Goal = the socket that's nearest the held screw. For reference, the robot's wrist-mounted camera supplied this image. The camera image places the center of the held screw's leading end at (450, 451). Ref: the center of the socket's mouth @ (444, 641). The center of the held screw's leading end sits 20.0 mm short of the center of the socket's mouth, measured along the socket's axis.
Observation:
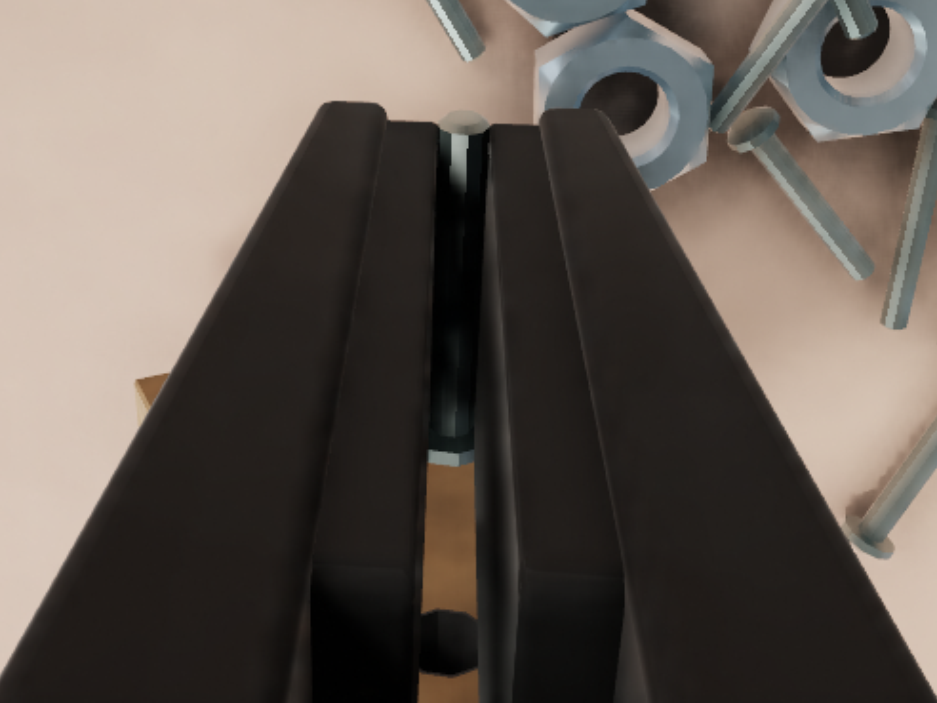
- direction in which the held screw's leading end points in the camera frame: [-0.02, 0.86, 0.52]
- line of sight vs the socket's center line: 48 degrees
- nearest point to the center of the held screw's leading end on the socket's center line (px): (450, 421)
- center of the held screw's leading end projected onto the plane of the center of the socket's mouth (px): (444, 677)

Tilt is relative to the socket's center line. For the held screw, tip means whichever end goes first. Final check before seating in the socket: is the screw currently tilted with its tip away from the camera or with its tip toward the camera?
It is tilted with its tip 8° away from the camera.

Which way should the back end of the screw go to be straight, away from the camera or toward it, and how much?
Away from the camera, 8 degrees.

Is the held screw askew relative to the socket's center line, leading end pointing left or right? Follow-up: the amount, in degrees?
left, 1 degree

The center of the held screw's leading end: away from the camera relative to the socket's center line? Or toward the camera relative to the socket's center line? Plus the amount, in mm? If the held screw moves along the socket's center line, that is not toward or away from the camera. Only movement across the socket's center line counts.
toward, 3.8 mm

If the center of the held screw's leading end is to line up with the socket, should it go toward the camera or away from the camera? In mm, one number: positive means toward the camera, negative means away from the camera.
-3.8
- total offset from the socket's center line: 3.8 mm
